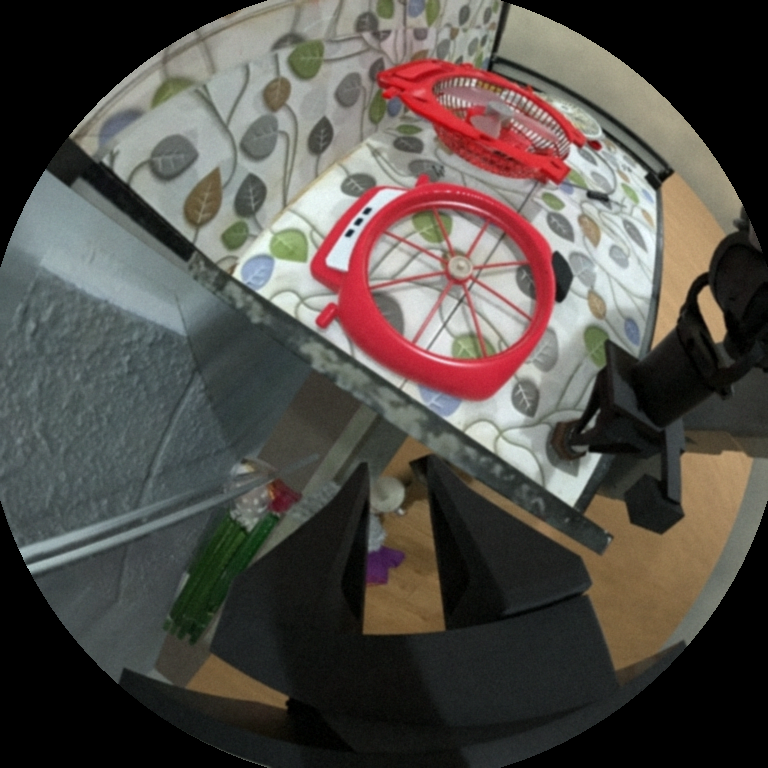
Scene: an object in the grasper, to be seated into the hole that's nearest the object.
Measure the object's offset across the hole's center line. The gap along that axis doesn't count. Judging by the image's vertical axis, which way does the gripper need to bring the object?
Down
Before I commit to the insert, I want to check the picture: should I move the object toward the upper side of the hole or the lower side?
Move it toward the lower side in the picture.
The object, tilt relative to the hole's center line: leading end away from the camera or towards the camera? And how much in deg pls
7° away
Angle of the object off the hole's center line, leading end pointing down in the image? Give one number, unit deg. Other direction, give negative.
-5
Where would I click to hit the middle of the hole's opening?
[576, 439]
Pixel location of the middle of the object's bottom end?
[580, 437]
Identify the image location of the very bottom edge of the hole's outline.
[574, 454]
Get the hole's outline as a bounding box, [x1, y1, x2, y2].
[565, 425, 586, 454]
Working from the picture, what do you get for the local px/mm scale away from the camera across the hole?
0.7
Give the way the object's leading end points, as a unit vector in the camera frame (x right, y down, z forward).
[0.16, 0.04, 0.99]
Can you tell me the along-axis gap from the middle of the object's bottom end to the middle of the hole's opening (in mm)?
4
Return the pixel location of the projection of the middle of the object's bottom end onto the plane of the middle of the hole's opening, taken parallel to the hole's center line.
[578, 437]
